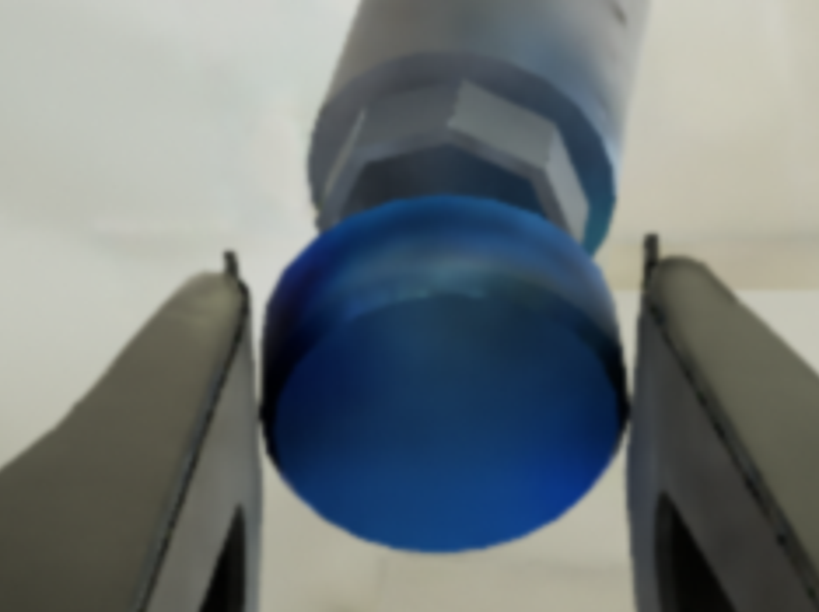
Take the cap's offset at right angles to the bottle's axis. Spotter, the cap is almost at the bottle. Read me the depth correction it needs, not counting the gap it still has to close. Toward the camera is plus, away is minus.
-2.0 mm
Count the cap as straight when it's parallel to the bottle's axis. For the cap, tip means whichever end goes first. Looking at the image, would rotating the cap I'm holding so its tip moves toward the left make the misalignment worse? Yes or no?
Yes
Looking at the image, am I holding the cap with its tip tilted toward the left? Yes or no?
Yes
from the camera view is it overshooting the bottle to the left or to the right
to the right
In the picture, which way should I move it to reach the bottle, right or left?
left
